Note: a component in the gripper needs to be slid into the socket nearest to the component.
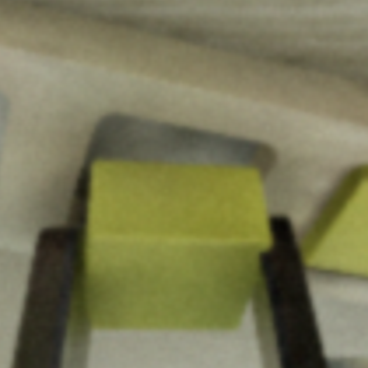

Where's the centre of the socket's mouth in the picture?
[167, 191]

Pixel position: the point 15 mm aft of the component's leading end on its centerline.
[170, 282]

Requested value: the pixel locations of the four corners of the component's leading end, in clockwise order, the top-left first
[92, 156], [259, 164], [229, 256], [86, 252]

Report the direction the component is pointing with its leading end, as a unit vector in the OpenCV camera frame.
[-0.06, -0.63, 0.78]

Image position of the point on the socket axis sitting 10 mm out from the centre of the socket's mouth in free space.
[167, 234]

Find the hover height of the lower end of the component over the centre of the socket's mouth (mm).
3 mm

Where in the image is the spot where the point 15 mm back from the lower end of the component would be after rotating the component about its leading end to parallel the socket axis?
[168, 279]

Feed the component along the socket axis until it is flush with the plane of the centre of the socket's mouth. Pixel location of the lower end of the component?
[167, 198]

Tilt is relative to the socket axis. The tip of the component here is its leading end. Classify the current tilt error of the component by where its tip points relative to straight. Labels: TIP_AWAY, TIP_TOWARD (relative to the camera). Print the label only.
TIP_TOWARD

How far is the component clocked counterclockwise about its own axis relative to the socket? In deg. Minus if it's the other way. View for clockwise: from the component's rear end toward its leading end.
+10

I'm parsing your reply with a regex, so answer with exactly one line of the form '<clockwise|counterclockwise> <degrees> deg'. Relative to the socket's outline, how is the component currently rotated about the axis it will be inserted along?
counterclockwise 10 deg

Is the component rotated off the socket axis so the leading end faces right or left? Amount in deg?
Left, 1°

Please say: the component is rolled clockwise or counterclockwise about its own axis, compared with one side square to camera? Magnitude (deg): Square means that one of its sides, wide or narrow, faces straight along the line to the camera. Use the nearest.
Clockwise, 8°
